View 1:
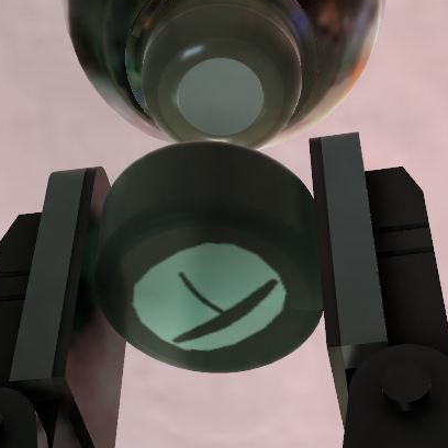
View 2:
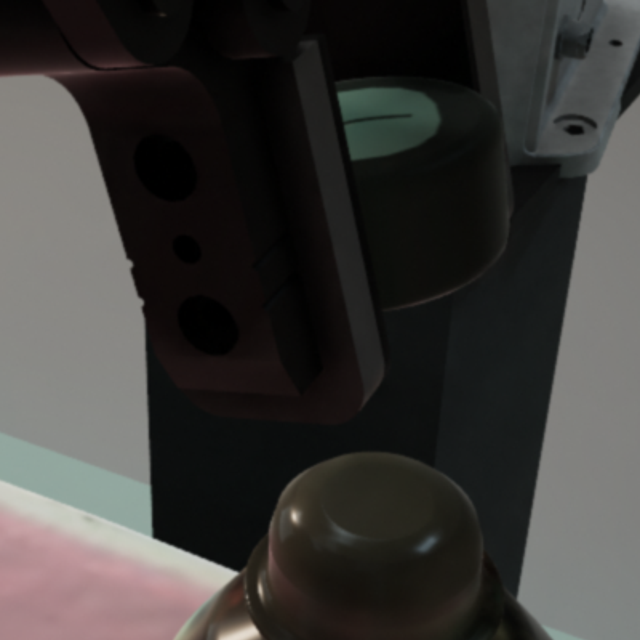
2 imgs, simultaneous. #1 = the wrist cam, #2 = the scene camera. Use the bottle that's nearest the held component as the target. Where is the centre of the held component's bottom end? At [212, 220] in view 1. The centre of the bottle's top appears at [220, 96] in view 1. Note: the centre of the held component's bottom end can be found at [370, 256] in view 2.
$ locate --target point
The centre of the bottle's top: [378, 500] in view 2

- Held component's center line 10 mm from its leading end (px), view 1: [209, 270]
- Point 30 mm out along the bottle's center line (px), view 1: [212, 187]
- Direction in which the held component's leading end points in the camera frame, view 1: [0.05, -0.53, 0.85]
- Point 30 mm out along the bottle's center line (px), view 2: [396, 289]
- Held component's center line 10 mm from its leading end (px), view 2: [362, 169]
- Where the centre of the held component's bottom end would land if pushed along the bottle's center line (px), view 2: [353, 488]
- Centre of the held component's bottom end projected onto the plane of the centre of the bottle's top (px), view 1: [220, 117]
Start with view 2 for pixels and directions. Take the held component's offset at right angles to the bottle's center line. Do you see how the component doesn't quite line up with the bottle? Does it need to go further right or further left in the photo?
It needs to go further right.
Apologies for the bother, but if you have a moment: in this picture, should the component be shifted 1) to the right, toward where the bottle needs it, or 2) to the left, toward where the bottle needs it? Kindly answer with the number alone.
1
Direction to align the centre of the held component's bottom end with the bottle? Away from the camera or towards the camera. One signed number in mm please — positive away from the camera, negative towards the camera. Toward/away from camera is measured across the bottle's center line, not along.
-1.8
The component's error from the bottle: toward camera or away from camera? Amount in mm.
Away from camera, 1.8 mm.
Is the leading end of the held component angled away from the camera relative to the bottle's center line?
No
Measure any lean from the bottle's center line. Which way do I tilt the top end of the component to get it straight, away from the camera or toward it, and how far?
Toward the camera, 5 degrees
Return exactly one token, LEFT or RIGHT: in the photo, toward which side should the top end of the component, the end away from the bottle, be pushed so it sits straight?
RIGHT
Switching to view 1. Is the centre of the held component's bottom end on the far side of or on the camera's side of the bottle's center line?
Far side
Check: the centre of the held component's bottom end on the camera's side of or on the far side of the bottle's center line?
Far side
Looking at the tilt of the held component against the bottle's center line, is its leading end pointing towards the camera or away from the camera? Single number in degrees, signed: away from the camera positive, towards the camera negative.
-10
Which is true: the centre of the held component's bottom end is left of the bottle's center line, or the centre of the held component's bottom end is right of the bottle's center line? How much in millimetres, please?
0.3 mm right
